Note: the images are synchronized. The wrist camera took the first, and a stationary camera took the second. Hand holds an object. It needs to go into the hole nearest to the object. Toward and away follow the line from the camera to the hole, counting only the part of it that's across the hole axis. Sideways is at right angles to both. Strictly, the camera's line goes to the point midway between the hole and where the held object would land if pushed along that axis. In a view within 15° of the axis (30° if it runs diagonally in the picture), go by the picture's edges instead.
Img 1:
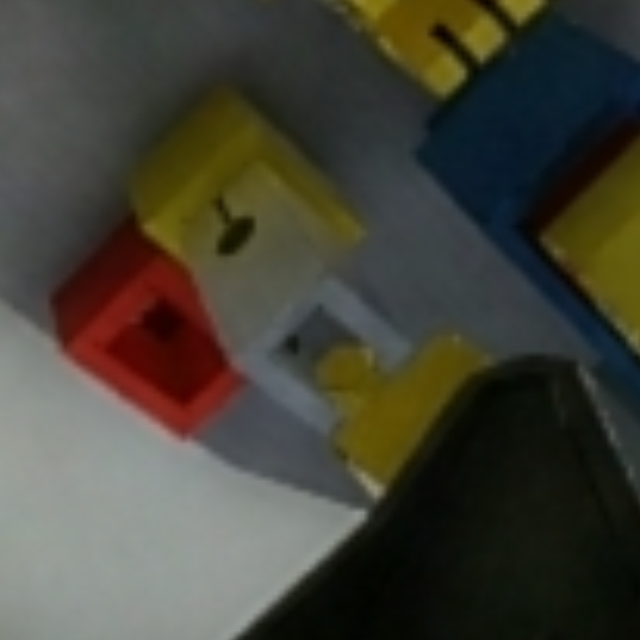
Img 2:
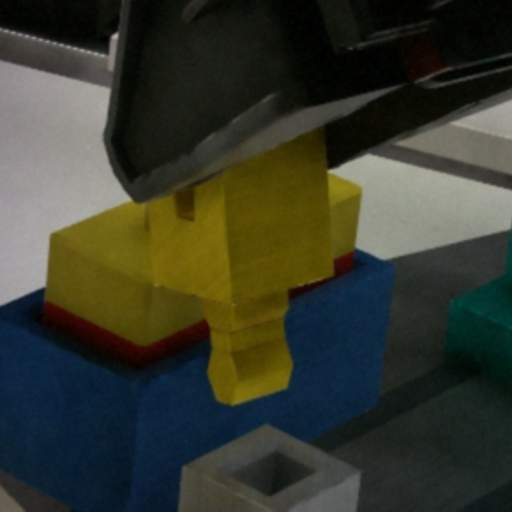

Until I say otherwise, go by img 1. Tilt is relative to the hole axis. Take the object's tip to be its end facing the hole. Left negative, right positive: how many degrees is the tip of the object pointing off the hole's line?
-14.7°
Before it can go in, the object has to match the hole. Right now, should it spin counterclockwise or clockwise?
counterclockwise
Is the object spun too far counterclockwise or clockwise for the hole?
Clockwise
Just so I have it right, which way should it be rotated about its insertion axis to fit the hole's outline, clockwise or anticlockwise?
Anticlockwise
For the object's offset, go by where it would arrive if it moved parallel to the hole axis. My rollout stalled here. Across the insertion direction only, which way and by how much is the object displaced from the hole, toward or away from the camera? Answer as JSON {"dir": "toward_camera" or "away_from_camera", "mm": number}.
{"dir": "toward_camera", "mm": 5.1}
